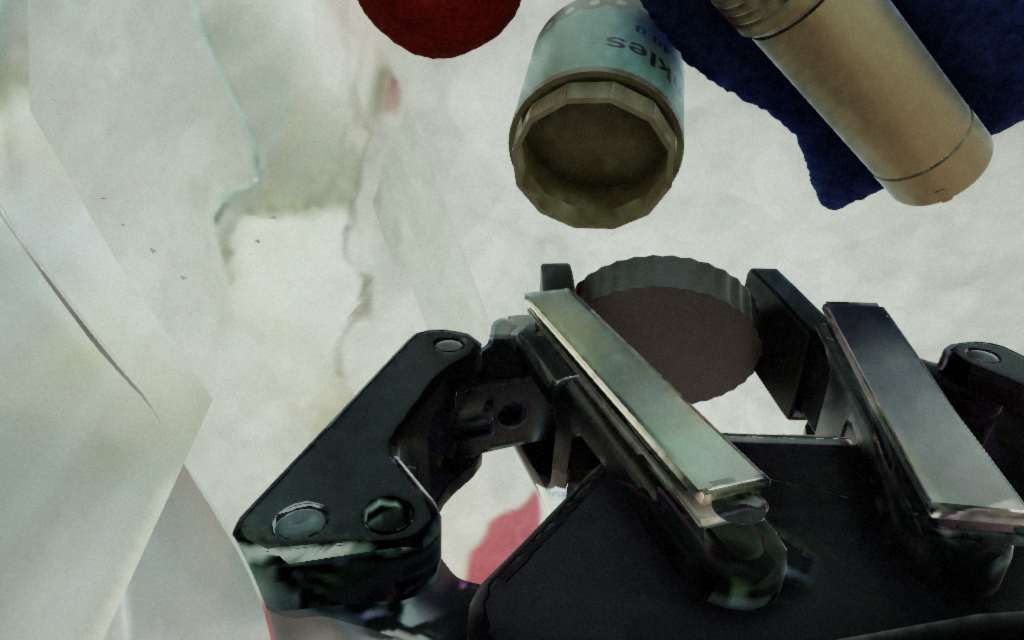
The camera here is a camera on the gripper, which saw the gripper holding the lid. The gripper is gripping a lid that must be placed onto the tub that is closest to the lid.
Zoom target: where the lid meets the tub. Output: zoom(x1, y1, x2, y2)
zoom(410, 0, 850, 440)
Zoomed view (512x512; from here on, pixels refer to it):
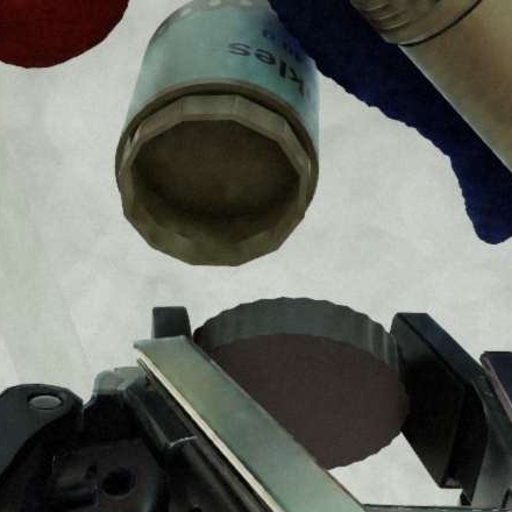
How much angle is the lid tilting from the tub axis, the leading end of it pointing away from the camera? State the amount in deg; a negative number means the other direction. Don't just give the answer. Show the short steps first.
If it were straight, the lid would be seen about 51° from end-on
It's seen about 50° from end-on
Its tail end leans 51 - 50 = 1° nearer to the camera, so its leading end points further from the camera
Final answer: 1
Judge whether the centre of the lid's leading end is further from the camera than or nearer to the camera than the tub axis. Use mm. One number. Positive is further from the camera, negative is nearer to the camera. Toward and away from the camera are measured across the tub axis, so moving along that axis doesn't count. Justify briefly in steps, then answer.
Leading end at (288, 375), tub at (211, 197)
Gap along the axis ≈ 29.8 mm
Pushed straight on, it lands at (292, 281)
Its miss has a component of 78.2 px further from the camera
Scale that way ≈ 3.29 px/mm
Offset = 78.2 / 3.29 = 23.8 mm
Final answer: 23.8
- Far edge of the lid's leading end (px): (278, 438)
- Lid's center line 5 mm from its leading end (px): (288, 393)
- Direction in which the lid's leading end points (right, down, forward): [0.16, -0.77, 0.62]
